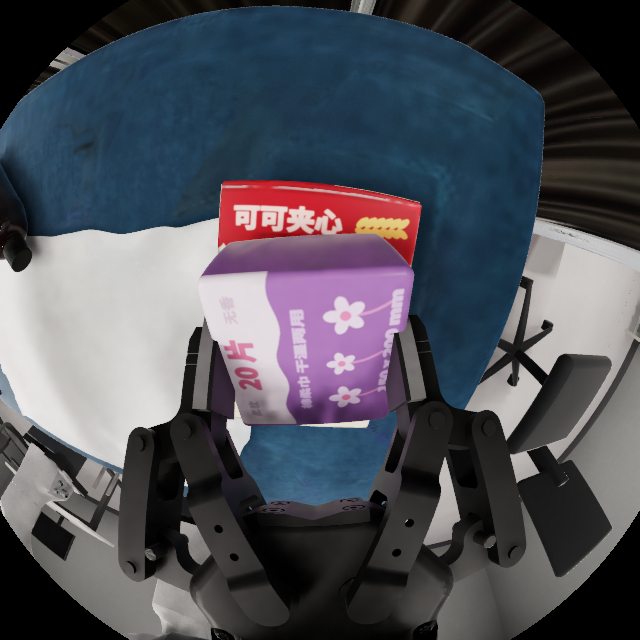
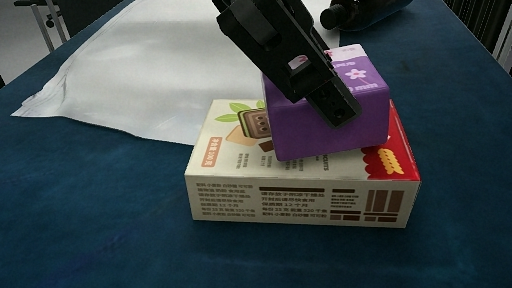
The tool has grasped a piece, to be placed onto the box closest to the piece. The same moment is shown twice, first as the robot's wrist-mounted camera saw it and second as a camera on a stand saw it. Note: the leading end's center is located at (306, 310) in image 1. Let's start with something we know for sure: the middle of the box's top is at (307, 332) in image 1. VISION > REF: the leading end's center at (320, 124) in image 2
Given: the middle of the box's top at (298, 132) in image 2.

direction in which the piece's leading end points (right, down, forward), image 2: [0.19, 0.77, 0.61]
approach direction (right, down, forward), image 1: [-0.02, -0.43, 0.90]

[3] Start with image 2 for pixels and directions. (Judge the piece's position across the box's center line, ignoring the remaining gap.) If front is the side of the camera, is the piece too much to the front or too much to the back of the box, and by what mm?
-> Too much to the back, 2.5 mm.
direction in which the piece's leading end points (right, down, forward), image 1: [-0.03, -0.54, 0.84]
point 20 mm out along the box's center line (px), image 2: (299, 109)
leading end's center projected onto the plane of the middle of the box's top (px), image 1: (306, 305)
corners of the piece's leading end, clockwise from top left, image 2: (266, 108), (359, 91), (388, 144), (273, 164)
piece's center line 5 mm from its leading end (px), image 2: (319, 119)
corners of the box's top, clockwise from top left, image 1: (219, 180), (426, 203), (367, 429), (229, 418)

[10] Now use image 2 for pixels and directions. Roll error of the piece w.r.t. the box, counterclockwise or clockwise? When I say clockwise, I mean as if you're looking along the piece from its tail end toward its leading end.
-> counterclockwise

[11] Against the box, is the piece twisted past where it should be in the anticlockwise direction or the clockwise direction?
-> anticlockwise
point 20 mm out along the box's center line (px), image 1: (306, 352)
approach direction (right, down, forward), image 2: [0.06, 0.79, 0.60]
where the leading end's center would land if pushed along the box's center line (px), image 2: (320, 131)

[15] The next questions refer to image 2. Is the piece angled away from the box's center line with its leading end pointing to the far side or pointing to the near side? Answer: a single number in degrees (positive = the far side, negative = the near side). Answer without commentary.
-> +2

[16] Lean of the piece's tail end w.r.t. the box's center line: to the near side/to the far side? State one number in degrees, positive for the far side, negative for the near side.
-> -2

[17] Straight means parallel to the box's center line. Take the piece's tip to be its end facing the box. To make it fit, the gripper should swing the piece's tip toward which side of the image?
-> Left

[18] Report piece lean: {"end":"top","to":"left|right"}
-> {"end":"top","to":"left"}
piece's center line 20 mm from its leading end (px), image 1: (305, 334)
